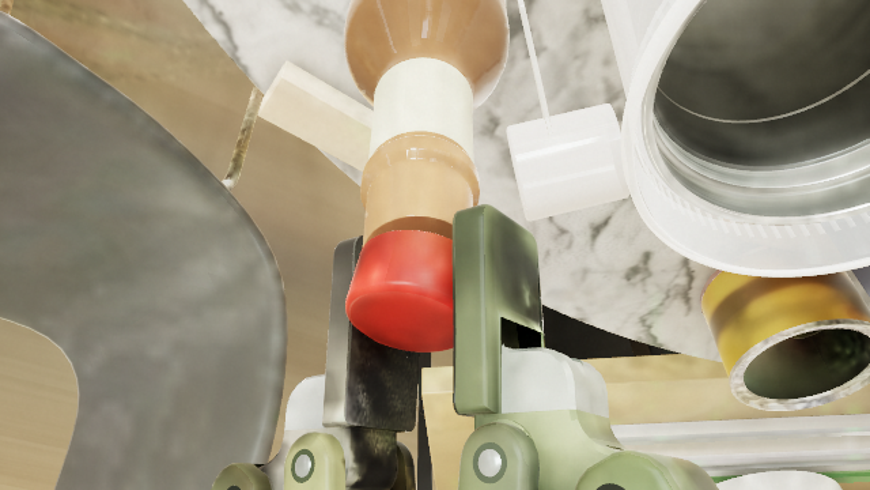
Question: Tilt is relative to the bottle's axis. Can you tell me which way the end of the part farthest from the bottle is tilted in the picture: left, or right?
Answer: Left
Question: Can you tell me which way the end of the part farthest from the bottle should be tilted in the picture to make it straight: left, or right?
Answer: Right
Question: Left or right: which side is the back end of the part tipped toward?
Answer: Left
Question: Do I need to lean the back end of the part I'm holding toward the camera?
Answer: Yes.
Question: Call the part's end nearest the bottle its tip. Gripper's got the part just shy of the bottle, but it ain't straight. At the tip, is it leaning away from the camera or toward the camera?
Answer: Toward
